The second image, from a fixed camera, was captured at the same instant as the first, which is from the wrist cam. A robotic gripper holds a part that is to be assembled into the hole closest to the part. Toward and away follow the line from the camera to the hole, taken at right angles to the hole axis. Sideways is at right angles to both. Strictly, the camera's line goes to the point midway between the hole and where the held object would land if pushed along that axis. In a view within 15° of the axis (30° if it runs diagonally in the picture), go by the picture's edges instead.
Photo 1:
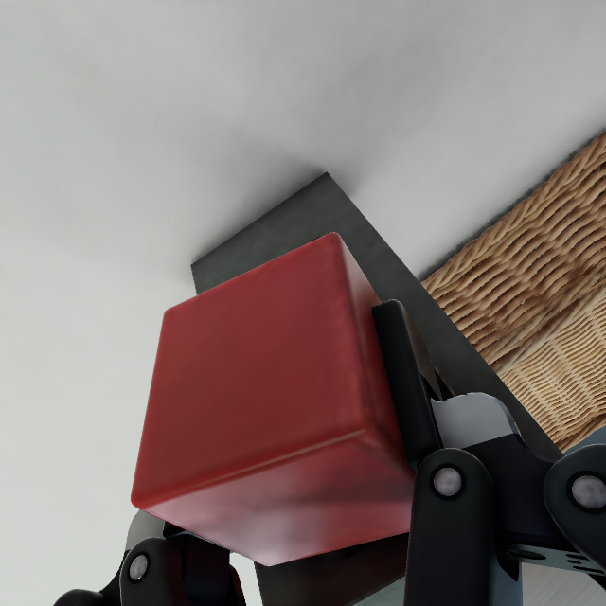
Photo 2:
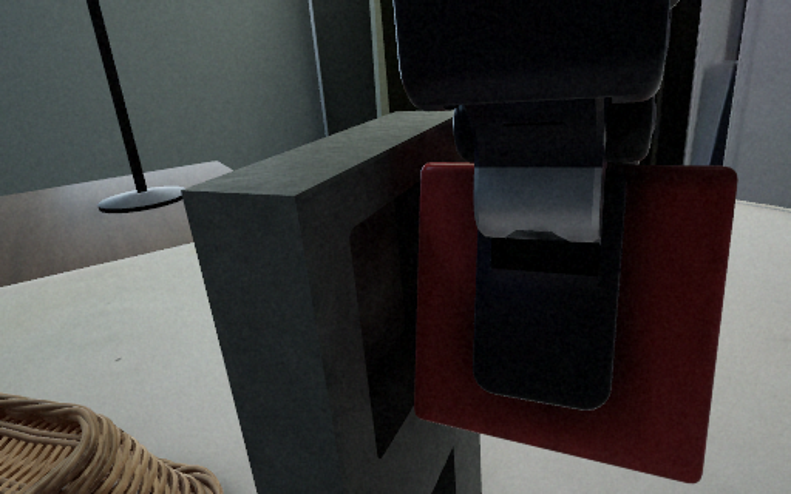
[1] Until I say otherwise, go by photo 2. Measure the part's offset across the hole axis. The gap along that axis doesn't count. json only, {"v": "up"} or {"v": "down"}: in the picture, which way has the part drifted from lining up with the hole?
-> {"v": "up"}
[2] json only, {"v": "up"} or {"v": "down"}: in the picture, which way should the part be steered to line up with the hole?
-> {"v": "down"}
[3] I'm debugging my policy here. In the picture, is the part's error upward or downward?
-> Upward
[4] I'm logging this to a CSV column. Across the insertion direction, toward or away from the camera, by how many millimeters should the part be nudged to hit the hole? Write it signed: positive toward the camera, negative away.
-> 5.7
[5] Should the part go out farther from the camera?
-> No
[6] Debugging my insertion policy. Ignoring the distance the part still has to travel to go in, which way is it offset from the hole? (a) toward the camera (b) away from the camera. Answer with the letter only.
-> b
